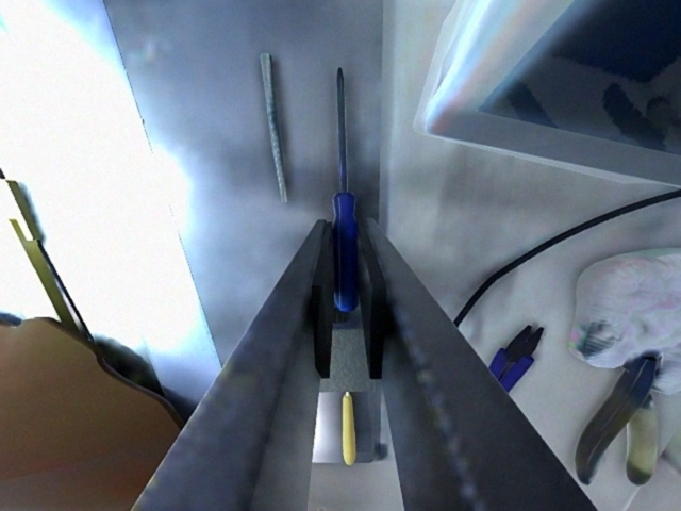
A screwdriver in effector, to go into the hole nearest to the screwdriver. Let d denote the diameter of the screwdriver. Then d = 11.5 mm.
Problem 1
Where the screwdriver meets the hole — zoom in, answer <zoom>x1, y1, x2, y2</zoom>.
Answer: <zoom>270, 220, 400, 350</zoom>
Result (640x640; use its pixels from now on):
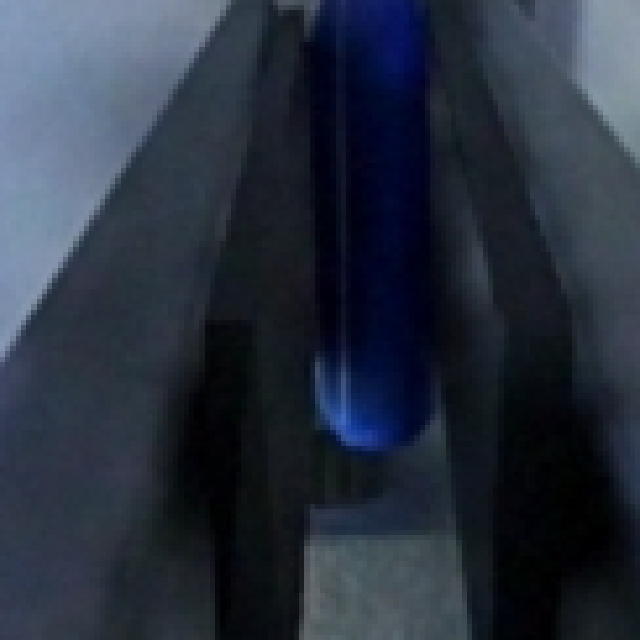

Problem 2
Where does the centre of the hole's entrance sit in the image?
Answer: (336, 464)

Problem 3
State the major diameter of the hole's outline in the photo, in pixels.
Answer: 136

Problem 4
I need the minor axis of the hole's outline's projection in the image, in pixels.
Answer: 79

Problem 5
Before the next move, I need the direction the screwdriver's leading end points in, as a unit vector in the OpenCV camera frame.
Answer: [0.04, 0.99, 0.16]

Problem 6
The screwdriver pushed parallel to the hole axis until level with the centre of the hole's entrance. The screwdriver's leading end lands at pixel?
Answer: (383, 464)

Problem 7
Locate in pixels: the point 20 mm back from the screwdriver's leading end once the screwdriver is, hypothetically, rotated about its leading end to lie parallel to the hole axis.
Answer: (375, 229)

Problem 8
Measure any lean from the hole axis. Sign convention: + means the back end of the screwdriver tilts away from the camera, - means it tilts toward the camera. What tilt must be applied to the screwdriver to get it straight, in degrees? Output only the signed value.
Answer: -10.1

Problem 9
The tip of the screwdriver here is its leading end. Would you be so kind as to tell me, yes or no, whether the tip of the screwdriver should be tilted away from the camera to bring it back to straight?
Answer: Yes
